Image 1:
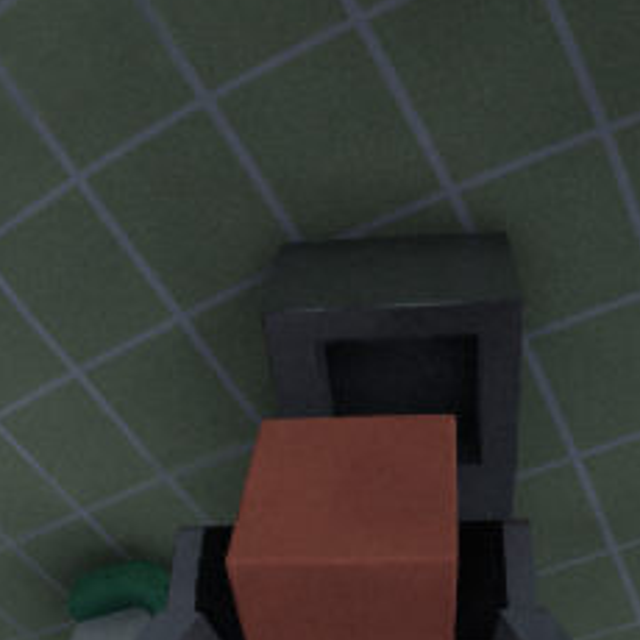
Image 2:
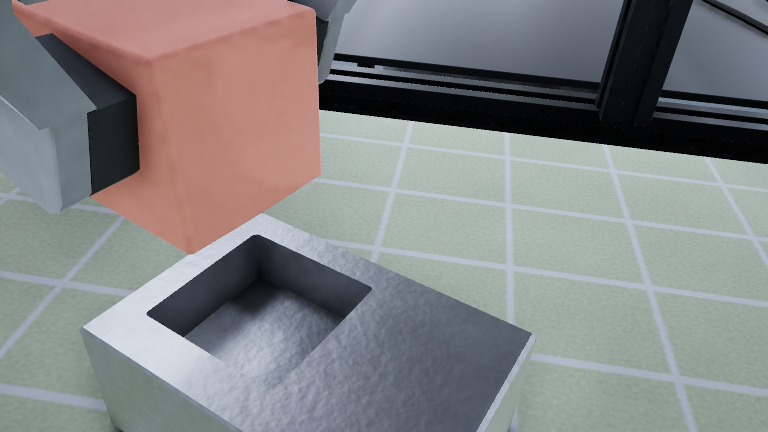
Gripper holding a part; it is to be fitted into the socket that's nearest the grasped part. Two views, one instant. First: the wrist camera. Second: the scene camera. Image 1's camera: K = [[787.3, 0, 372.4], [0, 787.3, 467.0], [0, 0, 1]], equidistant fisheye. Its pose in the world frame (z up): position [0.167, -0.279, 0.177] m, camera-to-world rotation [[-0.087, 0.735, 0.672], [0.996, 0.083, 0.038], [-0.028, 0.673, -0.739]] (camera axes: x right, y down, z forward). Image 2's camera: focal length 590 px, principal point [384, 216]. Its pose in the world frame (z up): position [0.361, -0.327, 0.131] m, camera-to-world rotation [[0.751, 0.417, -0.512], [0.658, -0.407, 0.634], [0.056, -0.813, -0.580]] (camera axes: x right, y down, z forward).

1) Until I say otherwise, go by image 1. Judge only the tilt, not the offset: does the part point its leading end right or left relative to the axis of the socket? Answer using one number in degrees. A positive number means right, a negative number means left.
1
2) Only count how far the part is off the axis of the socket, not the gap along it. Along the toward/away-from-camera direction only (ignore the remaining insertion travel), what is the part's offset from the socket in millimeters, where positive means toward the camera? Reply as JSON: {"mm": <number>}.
{"mm": 7.0}
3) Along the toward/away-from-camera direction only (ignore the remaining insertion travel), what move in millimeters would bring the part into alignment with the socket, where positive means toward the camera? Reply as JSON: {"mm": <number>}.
{"mm": -7.0}
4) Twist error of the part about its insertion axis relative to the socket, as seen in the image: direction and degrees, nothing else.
clockwise 2°
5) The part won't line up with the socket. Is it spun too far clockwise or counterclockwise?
It's spun 2° too far clockwise.
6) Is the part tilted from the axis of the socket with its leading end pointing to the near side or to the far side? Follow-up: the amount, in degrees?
1 degree to the near side
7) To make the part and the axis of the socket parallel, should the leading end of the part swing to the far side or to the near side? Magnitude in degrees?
1 degree to the far side
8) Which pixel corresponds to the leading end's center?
[362, 485]
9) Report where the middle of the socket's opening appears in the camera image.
[402, 405]
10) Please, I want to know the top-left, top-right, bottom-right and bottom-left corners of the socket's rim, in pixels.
[312, 341], [483, 333], [482, 463], [331, 469]
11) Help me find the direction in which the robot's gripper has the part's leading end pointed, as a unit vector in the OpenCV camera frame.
[0.04, -0.69, 0.72]
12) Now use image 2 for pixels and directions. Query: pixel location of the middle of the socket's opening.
[263, 300]
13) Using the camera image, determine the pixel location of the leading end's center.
[197, 178]
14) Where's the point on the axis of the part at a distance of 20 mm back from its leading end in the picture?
[183, 82]
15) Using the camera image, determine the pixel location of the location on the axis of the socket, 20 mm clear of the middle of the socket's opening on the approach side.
[257, 232]
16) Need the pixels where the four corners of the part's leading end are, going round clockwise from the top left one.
[60, 184], [201, 119], [323, 173], [191, 261]
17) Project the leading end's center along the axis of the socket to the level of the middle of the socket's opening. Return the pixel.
[216, 305]
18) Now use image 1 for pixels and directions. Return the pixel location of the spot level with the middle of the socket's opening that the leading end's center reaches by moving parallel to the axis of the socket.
[368, 380]
